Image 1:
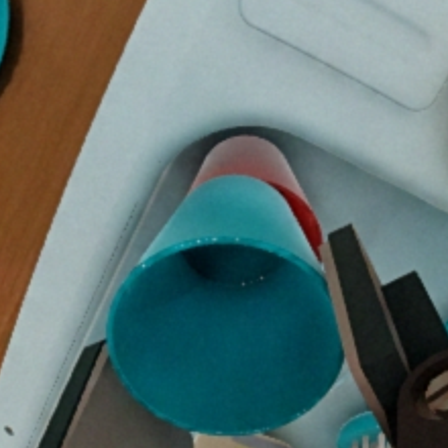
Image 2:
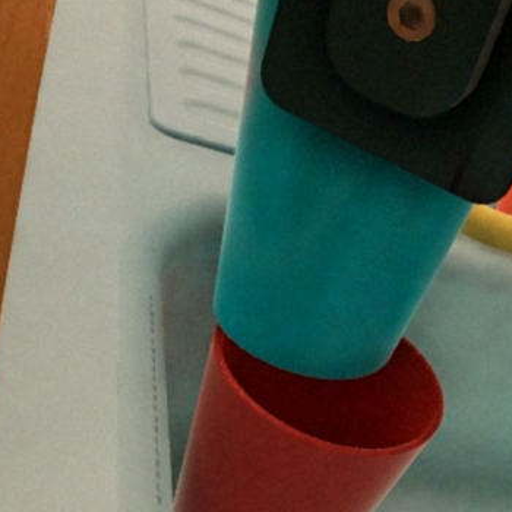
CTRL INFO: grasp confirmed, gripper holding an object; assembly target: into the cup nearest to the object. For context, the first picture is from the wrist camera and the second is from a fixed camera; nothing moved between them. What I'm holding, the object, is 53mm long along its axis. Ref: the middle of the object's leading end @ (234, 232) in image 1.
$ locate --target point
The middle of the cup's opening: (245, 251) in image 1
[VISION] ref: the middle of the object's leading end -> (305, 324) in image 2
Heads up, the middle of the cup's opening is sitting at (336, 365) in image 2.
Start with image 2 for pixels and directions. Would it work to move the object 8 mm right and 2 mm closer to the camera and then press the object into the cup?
No. Tilt the object's tail end 4.7° right and 2.8° closer to the camera, pivoting on its leading end. Then make that move, and slide it straight in.
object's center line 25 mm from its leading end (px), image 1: (231, 275)
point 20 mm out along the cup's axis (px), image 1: (245, 292)
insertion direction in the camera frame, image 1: [0.03, -0.35, 0.94]
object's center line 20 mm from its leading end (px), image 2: (340, 223)
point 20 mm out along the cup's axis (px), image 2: (380, 274)
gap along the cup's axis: 4 mm
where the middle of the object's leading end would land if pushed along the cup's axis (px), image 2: (298, 339)
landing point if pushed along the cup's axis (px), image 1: (234, 226)
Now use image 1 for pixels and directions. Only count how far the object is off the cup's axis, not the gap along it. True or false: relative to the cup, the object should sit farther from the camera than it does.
True
